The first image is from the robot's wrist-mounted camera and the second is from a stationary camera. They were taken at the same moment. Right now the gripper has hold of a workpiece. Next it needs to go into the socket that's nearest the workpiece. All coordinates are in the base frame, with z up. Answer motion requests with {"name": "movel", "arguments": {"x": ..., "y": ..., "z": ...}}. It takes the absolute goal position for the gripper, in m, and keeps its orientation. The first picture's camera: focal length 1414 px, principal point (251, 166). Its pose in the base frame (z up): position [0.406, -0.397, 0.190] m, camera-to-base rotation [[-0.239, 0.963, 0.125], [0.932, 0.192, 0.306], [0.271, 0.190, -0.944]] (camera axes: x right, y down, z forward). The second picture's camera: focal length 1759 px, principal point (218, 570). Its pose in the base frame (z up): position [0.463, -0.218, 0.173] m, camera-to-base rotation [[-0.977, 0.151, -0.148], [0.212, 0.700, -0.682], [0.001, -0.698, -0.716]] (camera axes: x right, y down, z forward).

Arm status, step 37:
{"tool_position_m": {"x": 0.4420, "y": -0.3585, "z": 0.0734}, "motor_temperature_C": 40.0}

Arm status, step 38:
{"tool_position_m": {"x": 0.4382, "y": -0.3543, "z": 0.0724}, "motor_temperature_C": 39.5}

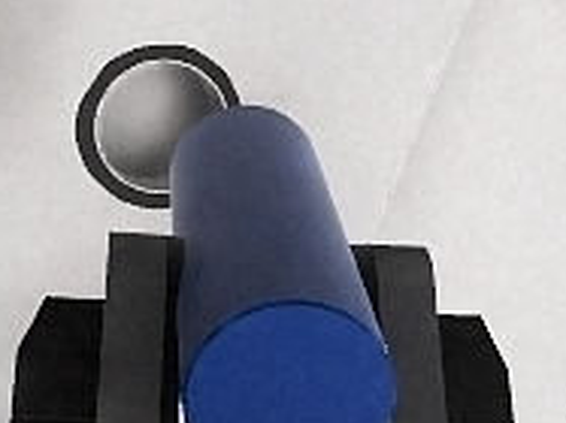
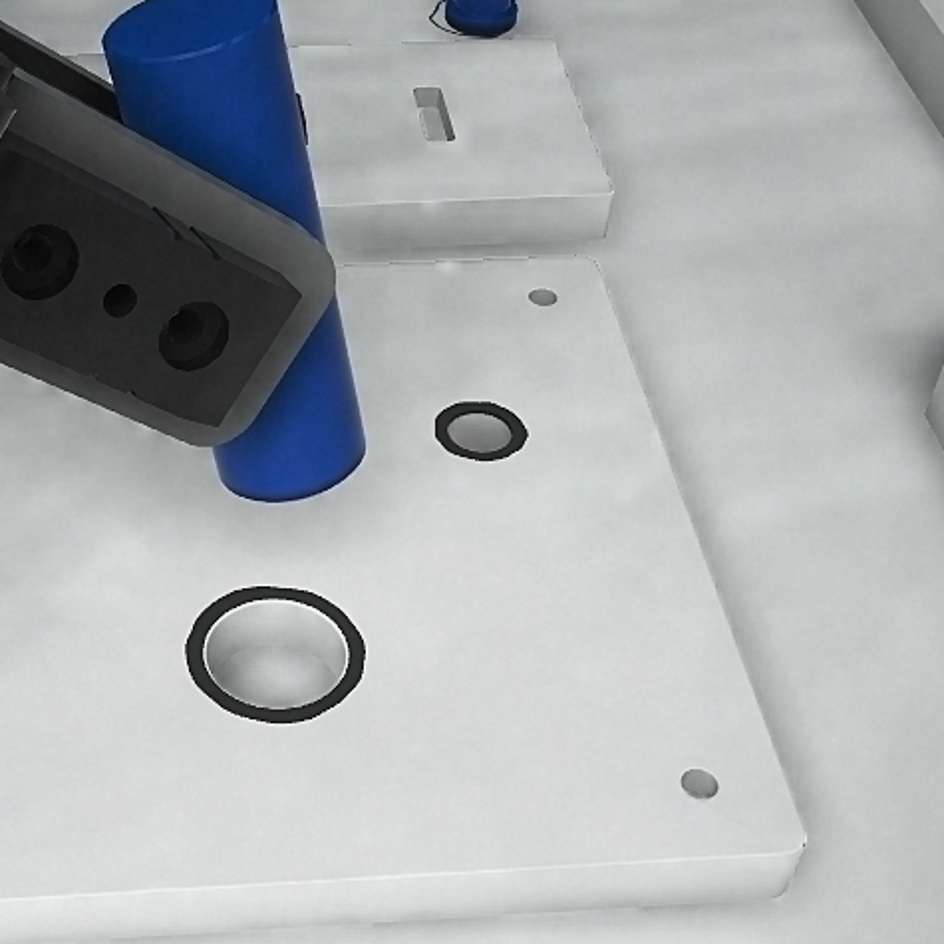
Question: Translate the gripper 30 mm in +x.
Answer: {"name": "movel", "arguments": {"x": 0.4682, "y": -0.3543, "z": 0.0724}}

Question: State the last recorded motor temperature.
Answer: 39.5 C

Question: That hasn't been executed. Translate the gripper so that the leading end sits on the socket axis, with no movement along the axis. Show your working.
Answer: Now at {"x": 0.4382, "y": -0.3543, "z": 0.0724}
Move by {"x": 0.0006, "y": -0.0018, "z": 0.0000}
x: 0.4382 + 0.0006 = 0.4388
y: -0.3543 - 0.0018 = -0.3561
z: 0.0724 + 0.0000 = 0.0724
=> {"name": "movel", "arguments": {"x": 0.4388, "y": -0.3561, "z": 0.0724}}
